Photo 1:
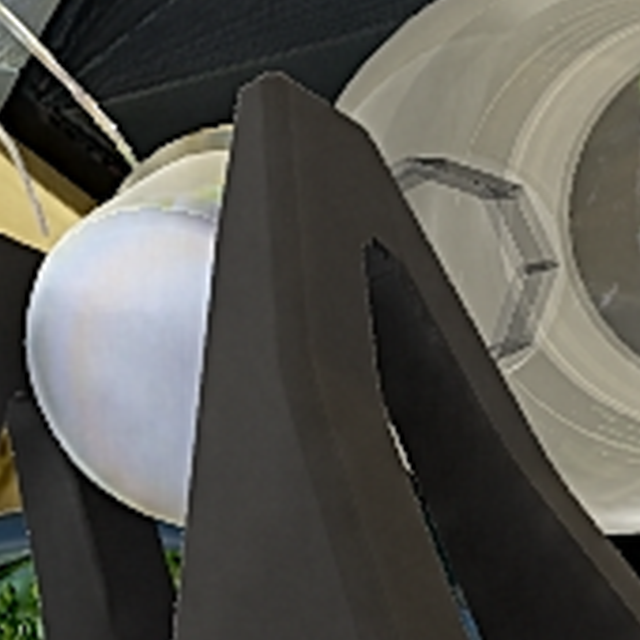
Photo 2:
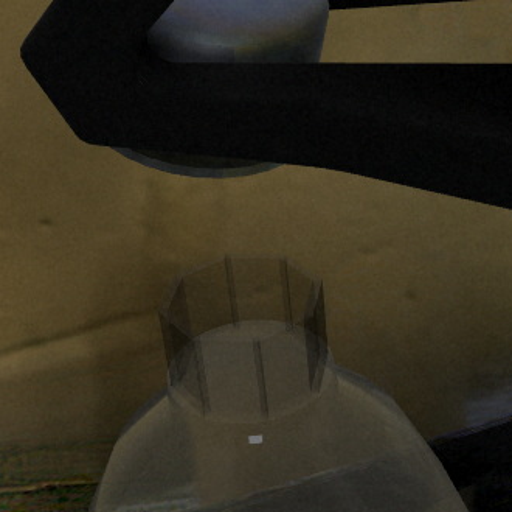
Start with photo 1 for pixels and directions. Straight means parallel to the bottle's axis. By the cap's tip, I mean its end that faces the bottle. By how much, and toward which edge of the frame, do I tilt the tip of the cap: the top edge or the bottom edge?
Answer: 16° toward the bottom edge
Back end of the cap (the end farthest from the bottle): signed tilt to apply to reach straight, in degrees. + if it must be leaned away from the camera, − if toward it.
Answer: -4°
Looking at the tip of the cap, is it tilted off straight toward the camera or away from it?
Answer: Toward
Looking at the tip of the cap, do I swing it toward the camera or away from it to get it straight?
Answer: Away
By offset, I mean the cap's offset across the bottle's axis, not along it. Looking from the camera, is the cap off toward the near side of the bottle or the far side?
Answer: Far side
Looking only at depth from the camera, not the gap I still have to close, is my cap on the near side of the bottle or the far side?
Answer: It's on the far side.
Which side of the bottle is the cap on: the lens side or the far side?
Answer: the far side
